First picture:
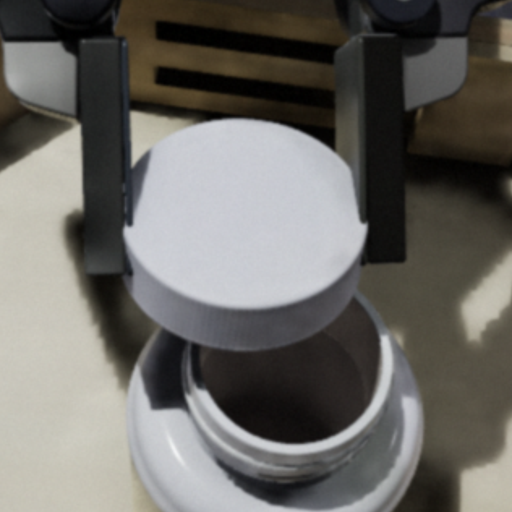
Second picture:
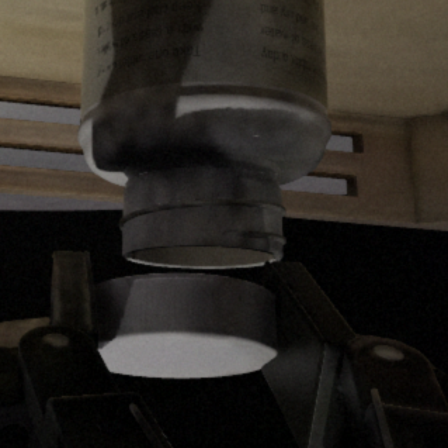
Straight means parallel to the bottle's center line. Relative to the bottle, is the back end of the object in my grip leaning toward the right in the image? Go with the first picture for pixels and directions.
No
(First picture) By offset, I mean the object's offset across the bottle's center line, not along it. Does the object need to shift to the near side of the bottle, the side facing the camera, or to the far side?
near
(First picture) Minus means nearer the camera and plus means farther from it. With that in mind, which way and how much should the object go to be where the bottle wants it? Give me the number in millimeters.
-11.3 mm
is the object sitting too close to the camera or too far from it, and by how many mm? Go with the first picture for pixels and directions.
too far from the camera, 11.3 mm
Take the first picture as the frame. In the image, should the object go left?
No
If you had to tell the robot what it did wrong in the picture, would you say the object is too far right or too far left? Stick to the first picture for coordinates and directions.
I'd say it's too far left.
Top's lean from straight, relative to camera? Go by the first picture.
10.3° away from the camera.
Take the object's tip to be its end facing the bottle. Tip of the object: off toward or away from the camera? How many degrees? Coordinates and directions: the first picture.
Toward, 10.3°
